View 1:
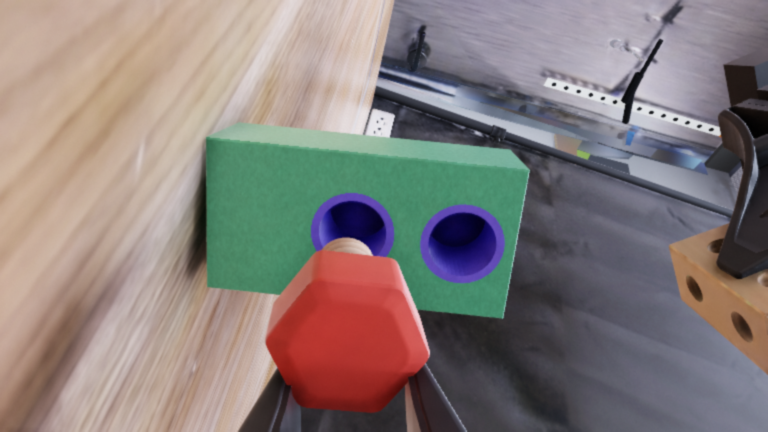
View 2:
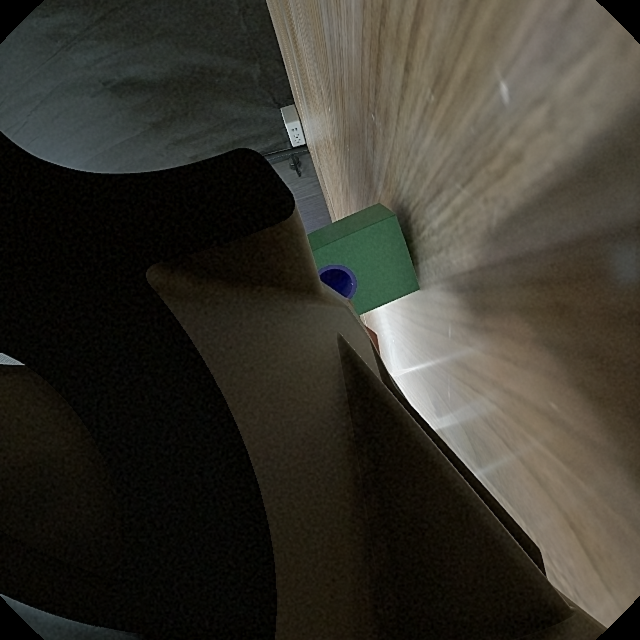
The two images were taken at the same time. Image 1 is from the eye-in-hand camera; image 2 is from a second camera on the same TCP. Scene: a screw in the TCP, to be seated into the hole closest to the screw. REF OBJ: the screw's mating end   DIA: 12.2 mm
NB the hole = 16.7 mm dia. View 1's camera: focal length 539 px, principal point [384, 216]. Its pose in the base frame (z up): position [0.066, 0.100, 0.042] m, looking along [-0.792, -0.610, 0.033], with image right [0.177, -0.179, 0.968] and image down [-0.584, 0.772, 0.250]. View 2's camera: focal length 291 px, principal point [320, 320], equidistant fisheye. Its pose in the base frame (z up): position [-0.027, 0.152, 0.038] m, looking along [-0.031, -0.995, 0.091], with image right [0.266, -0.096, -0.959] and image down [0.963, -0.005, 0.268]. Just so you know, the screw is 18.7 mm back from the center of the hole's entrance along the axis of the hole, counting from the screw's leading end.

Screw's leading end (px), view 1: [345, 262]
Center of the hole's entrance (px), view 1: [352, 233]
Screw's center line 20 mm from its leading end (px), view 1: [347, 307]
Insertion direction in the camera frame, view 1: [0.05, -0.30, 0.95]
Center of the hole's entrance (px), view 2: [333, 286]
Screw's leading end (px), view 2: [338, 308]
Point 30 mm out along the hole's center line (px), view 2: [343, 323]
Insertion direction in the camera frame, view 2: [-0.07, -0.55, 0.83]
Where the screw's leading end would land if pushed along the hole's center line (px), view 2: [333, 286]
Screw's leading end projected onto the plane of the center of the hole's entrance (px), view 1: [354, 233]
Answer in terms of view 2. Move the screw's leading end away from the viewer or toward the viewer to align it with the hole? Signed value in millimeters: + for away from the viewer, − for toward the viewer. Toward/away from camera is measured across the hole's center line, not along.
-0.1
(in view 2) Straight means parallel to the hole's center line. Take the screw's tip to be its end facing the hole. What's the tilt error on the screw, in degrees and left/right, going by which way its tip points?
7° right
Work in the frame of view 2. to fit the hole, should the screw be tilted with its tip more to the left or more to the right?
left
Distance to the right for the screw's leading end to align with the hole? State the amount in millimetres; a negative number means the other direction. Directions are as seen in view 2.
0.4
